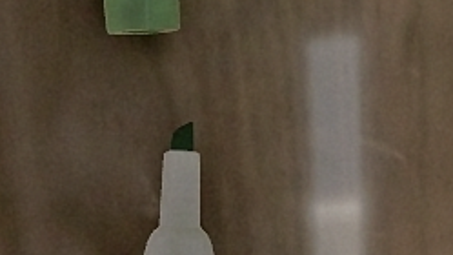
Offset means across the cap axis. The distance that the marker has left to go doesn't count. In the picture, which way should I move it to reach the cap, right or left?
left
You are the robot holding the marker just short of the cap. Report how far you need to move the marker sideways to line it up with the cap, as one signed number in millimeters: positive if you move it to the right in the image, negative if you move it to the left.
-8 mm
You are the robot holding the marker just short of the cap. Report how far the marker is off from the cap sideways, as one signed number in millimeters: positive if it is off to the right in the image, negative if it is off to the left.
+8 mm
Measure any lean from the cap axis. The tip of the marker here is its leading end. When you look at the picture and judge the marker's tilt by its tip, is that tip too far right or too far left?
The tip is too far right.
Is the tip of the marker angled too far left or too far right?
Too far right
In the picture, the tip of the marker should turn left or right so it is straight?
left
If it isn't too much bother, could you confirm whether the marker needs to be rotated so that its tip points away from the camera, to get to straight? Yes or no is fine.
No
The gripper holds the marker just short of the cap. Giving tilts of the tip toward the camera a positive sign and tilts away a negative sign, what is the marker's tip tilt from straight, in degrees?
-10°
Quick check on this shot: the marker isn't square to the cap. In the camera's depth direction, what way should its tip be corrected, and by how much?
Toward the camera, 10°
